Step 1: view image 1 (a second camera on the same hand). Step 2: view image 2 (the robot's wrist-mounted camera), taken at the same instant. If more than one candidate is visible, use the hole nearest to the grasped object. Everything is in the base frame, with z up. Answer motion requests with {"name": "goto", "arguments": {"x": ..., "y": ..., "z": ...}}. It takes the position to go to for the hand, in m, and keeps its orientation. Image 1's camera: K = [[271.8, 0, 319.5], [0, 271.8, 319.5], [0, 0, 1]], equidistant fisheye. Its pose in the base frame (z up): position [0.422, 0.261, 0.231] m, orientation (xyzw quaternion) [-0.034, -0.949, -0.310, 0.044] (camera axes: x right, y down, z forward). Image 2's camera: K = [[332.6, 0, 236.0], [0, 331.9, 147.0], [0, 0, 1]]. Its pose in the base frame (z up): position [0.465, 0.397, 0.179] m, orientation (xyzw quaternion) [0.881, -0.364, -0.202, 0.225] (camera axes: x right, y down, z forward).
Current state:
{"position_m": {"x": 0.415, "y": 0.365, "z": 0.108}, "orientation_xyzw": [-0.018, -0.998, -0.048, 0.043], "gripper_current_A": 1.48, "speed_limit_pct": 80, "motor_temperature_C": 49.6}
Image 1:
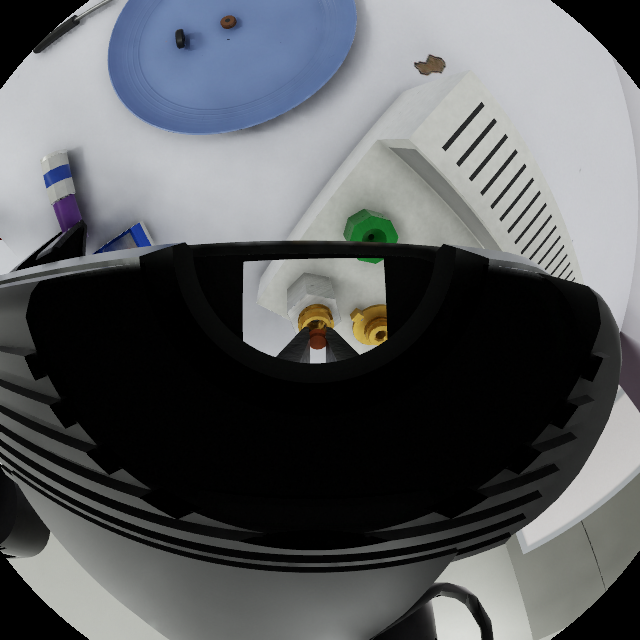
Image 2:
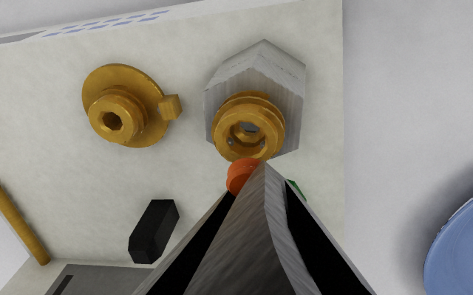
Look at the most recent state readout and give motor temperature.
49.6 C

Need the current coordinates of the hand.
{"x": 0.415, "y": 0.365, "z": 0.108}
